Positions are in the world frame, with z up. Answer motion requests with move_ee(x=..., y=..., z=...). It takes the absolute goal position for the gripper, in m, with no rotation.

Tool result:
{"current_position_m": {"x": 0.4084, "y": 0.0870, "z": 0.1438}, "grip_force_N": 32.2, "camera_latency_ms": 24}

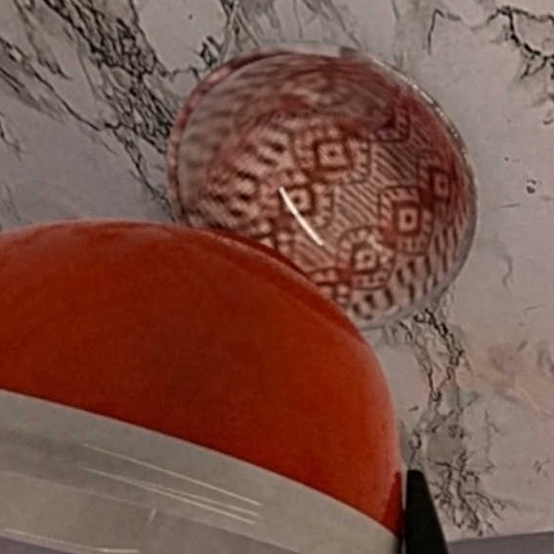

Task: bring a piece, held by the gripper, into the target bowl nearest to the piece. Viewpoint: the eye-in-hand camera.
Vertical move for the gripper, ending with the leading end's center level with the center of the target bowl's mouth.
move_ee(x=0.4084, y=0.0870, z=0.1030)
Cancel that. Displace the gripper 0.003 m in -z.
move_ee(x=0.4084, y=0.0870, z=0.1408)
